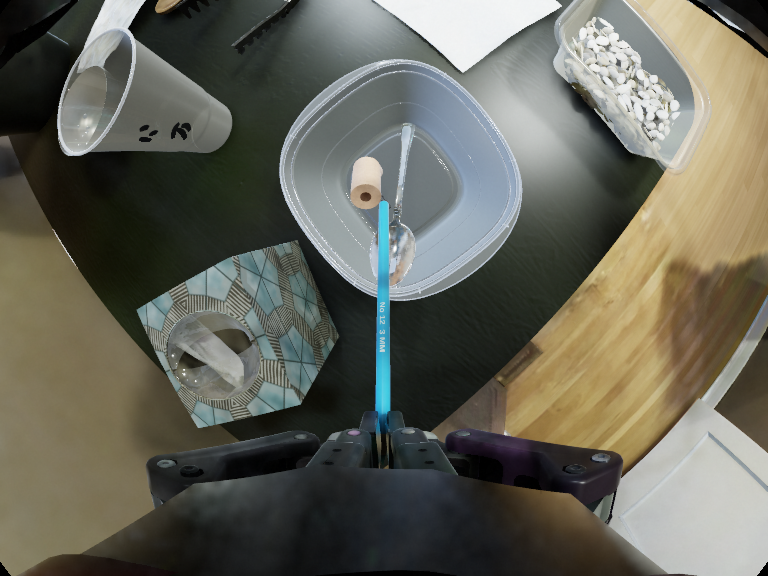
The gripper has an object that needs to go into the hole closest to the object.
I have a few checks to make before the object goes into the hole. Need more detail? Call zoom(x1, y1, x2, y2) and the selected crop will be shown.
zoom(340, 160, 440, 260)
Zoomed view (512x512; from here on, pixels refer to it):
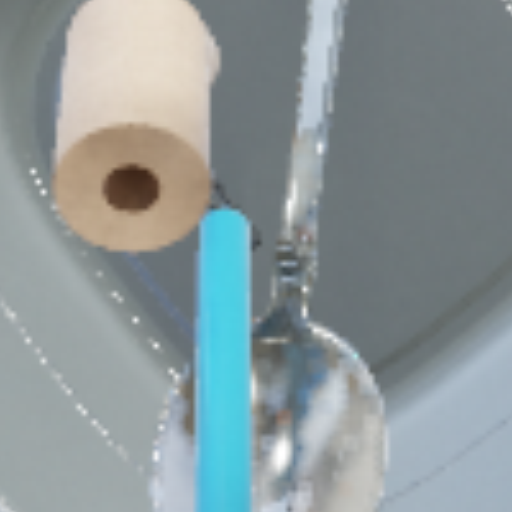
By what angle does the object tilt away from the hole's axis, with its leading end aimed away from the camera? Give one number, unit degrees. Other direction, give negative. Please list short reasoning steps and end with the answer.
If it were straight, the object would be seen about 35° from end-on
It's seen about 40° from end-on
Its back end leans 40 - 35 = 5° away from the camera, so its leading end points toward the camera
So: -5
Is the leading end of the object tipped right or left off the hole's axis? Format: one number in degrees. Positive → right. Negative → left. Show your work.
Leading end at (224, 224)
50 mm back along its center line: (223, 485)
If it were straight, that would be at (234, 458)
The difference has a component of 10.3 px left
At about 8.1 px/mm, that's 10.3 / 8.1 = 1.3 mm
Its back end leans asin(1.3 / 50) = 1° that way, so its leading end points right
So: 1
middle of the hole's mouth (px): (131, 189)
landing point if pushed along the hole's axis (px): (223, 193)
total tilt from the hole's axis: 6°
